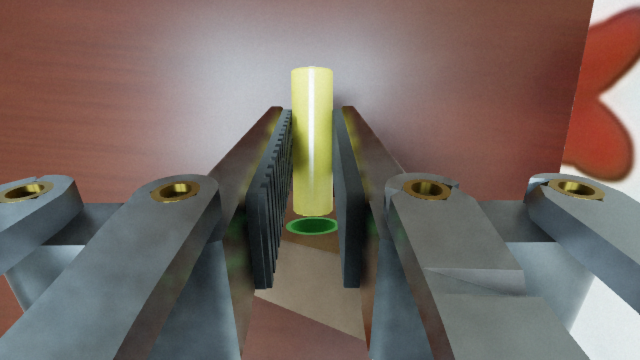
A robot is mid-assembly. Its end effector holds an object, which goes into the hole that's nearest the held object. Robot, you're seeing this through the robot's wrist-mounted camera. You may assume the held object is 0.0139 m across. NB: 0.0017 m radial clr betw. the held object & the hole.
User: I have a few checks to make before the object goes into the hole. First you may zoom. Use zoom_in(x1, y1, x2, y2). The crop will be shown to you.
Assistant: zoom_in(210, 70, 450, 310)
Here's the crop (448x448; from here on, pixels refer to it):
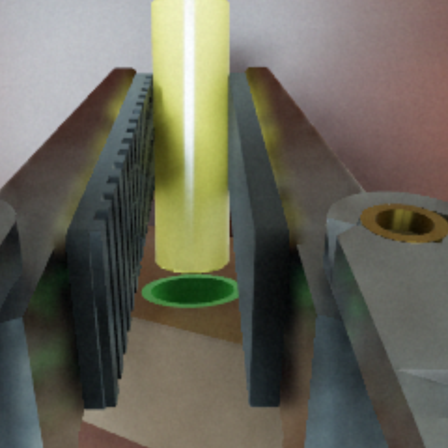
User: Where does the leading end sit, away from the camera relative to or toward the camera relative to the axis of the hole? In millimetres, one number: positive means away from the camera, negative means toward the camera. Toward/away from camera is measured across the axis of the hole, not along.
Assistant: -9.3
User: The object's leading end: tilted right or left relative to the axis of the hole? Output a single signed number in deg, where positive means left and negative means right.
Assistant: +1
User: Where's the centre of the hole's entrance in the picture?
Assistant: (192, 289)
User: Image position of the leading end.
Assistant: (192, 270)
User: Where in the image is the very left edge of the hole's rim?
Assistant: (150, 290)
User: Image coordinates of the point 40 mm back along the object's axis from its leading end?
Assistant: (190, 57)
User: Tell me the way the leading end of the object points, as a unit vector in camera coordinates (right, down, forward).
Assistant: [0.00, 0.98, 0.17]
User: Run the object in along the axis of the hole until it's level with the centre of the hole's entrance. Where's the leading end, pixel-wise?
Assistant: (193, 304)
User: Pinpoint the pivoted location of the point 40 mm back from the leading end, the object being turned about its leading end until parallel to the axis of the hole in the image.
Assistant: (186, 57)
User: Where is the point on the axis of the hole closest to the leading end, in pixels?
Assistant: (191, 257)
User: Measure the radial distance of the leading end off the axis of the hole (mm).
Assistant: 9.3 mm
